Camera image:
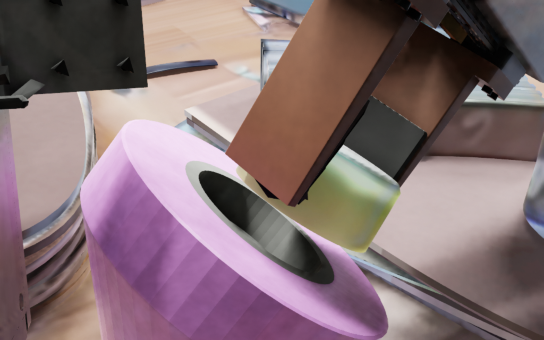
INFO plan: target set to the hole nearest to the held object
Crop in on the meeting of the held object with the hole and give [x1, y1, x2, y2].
[110, 60, 390, 340]
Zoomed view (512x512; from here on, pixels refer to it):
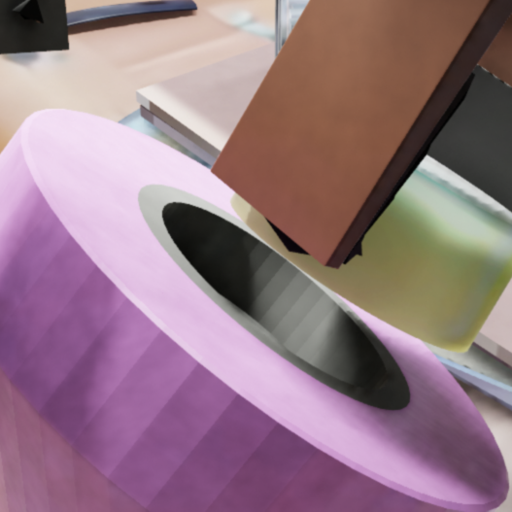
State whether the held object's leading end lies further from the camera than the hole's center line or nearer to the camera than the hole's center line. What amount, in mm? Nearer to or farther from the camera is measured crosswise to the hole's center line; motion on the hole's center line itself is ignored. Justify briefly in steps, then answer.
Leading end at (349, 271), hole at (276, 292)
Gap along the axis ≈ 12.3 mm
Pushed straight in, it lands at (306, 324)
Its miss has a component of 6.0 px nearer to the camera
Scale that way ≈ 1.47 px/mm
Offset = 6.0 / 1.47 = 4.1 mm
So: nearer, 4.1 mm
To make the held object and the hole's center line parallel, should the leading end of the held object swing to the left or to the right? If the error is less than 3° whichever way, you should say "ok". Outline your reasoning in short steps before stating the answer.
Leading end at (349, 271)
10 mm back along its center line: (380, 223)
If it were straight, that would be at (385, 227)
The difference has a component of 6.6 px to the left
At about 5.82 px/mm, that's 6.6 / 5.82 = 1.1 mm
Its back end leans asin(1.1 / 10) = 6° that way, so its leading end points to the right
So: left
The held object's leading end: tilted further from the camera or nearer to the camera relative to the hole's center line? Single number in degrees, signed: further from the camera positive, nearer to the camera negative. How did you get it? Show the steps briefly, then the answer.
If it were straight, the held object would be seen about 78° from end-on
It's seen about 80° from end-on
Its back end leans 80 - 78 = 2° further from the camera, so its leading end points nearer to the camera
So: -2
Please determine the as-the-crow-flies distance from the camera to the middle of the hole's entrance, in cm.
23.8 cm
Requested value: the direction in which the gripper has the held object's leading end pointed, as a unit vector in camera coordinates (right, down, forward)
[-0.52, 0.84, 0.15]
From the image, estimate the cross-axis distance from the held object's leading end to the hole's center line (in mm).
8.8 mm
